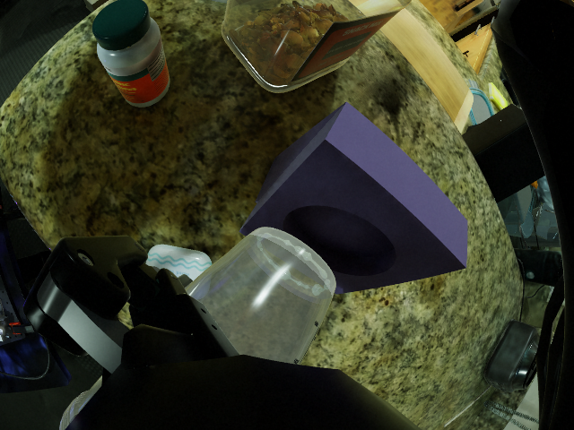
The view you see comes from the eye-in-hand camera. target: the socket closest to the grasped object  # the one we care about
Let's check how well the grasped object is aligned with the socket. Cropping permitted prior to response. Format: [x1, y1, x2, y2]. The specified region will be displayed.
[200, 120, 510, 430]
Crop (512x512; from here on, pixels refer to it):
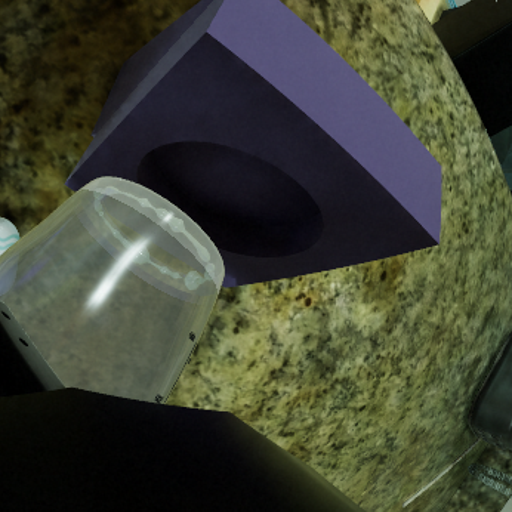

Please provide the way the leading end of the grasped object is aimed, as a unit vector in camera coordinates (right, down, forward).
[0.58, -0.67, 0.47]

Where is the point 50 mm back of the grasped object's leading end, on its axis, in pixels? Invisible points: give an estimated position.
[82, 326]

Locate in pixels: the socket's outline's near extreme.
[256, 155]

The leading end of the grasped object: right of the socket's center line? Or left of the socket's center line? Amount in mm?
Left, 21.2 mm

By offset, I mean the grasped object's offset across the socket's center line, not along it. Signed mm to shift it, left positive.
-21.2 mm

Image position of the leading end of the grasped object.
[157, 230]

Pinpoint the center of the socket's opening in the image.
[226, 208]

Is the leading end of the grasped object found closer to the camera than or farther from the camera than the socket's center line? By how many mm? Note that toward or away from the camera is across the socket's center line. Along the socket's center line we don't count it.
Farther, 22.8 mm

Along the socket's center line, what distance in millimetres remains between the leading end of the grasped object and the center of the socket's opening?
9.6 mm

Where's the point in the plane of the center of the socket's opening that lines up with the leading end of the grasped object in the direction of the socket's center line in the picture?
[166, 211]

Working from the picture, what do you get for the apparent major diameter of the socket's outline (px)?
195 px

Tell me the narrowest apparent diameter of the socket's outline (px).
99 px
